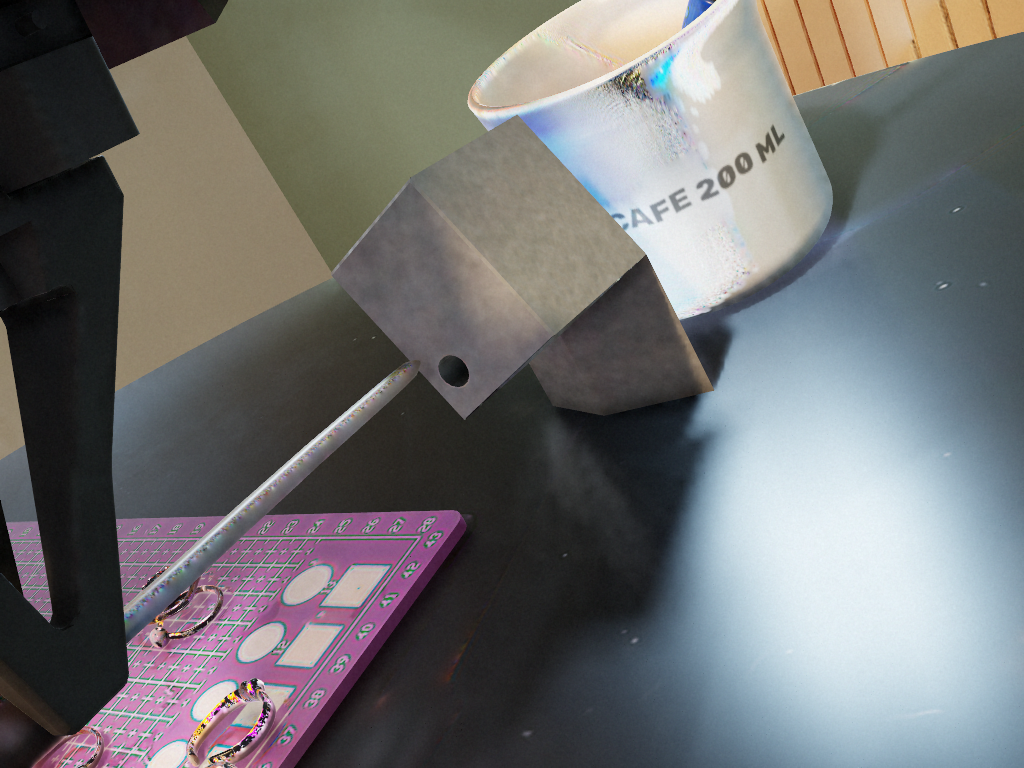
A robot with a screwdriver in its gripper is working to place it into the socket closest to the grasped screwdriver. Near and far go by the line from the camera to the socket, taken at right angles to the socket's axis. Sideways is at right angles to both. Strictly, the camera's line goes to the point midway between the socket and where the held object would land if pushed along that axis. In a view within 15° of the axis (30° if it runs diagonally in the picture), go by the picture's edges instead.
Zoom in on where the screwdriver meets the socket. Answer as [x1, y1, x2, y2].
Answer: [320, 290, 480, 450]
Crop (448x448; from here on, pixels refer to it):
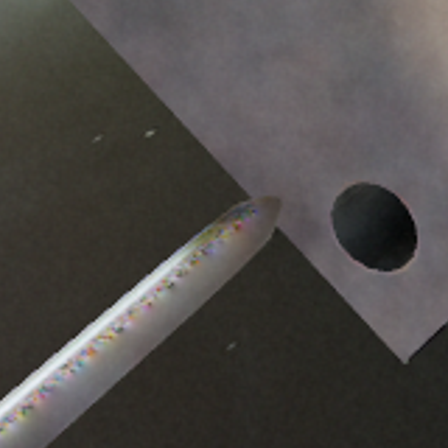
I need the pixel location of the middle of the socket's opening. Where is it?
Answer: [373, 227]
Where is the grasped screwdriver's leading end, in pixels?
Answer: [277, 200]
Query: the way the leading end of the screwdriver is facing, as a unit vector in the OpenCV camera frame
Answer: [0.48, -0.46, 0.75]
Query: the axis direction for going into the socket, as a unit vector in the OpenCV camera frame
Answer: [0.47, -0.42, 0.77]
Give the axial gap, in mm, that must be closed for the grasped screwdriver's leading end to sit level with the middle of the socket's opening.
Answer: 4.8 mm
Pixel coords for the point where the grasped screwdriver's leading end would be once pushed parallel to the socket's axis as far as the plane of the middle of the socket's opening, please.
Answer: [311, 174]
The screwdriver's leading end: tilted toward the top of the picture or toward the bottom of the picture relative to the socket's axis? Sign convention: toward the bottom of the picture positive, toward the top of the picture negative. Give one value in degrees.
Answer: -1.6
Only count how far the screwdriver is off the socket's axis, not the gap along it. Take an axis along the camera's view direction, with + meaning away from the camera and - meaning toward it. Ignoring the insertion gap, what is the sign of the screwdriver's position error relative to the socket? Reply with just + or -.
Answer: +
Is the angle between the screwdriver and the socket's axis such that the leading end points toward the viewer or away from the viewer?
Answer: Toward
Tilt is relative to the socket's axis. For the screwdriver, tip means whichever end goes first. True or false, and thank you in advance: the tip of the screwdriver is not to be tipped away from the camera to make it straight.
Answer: False
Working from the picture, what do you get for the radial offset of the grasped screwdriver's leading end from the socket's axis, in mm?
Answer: 6.3
